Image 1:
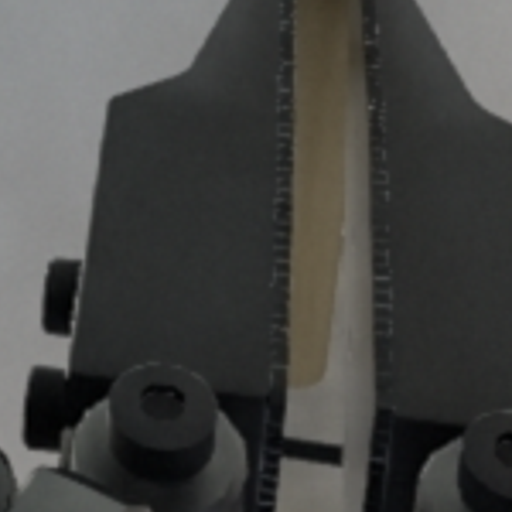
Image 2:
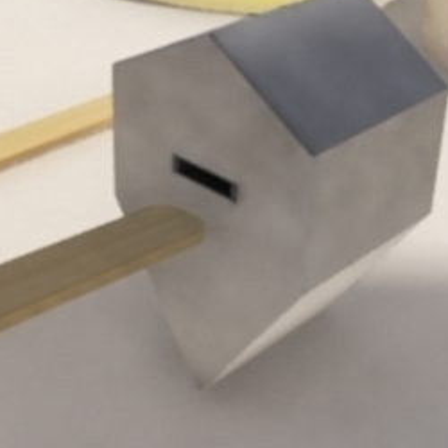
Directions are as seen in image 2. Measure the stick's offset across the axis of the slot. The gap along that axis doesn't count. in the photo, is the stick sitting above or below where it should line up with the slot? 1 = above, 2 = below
2

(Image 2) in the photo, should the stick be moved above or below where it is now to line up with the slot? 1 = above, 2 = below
1

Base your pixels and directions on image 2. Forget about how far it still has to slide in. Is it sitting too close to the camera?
Yes

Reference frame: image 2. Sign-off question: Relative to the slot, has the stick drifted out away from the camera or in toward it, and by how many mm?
In toward the camera, 3.3 mm

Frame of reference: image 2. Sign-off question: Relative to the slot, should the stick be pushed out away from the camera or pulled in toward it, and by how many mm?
Out away from the camera, 3.3 mm

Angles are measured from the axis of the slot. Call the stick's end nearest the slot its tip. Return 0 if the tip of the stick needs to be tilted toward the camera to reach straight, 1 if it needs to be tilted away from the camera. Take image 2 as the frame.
0

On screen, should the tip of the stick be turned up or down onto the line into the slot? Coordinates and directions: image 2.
up

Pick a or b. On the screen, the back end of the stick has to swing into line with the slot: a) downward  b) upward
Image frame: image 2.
a
